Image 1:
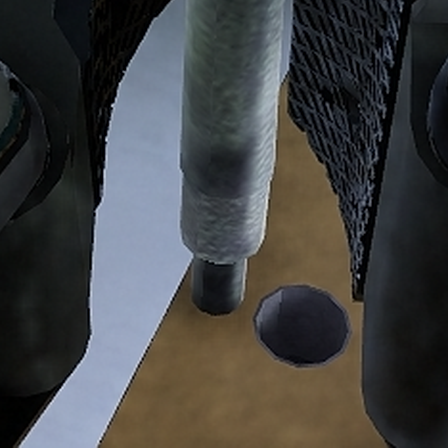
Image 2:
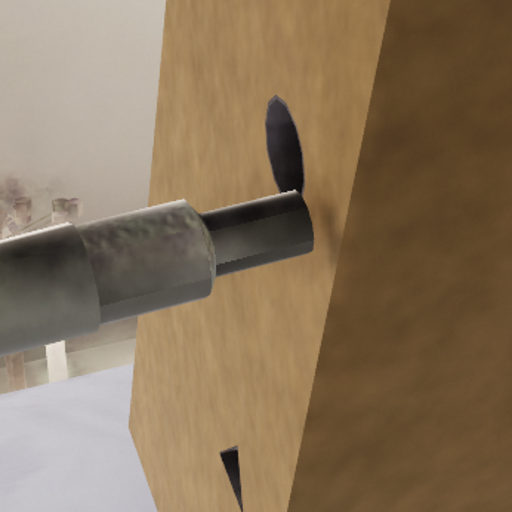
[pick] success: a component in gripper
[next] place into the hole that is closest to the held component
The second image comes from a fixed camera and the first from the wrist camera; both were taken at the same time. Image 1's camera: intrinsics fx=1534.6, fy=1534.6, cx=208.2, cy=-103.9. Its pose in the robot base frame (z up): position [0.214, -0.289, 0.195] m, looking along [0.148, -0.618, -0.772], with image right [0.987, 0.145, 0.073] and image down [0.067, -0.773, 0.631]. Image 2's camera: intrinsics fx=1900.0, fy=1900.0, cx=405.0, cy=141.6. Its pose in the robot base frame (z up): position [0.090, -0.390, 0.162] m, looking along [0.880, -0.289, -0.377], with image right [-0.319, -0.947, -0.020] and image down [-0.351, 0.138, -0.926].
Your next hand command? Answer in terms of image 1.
Tilt the component's tail end 3 deg toward the viewer, pivoting on its leading end. Move the component 9.9 mm to the right and 0.9 mm toward the viewer. Then slide it straight in.
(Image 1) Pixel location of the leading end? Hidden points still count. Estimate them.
(216, 294)
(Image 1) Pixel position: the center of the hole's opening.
(302, 325)
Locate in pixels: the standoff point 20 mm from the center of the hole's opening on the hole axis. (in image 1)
(321, 209)
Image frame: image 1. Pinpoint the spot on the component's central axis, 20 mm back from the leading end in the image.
(226, 169)
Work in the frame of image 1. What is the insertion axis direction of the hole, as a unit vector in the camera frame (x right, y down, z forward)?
[-0.06, 0.78, 0.63]
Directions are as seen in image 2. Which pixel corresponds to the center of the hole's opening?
(284, 152)
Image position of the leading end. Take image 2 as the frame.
(302, 221)
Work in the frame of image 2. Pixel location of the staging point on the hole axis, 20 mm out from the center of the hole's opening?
(79, 189)
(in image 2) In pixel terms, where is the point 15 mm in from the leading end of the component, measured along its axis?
(145, 261)
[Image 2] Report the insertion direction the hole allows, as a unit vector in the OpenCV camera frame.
[0.92, -0.17, 0.36]
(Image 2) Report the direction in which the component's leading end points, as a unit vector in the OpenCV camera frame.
[0.91, -0.22, 0.35]
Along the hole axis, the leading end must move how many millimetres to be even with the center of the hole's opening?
1.9 mm
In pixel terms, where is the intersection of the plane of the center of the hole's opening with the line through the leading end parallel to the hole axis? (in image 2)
(321, 218)
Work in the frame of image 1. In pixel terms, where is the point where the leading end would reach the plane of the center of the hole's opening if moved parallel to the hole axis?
(215, 304)
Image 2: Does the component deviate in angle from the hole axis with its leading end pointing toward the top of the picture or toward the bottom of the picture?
Up
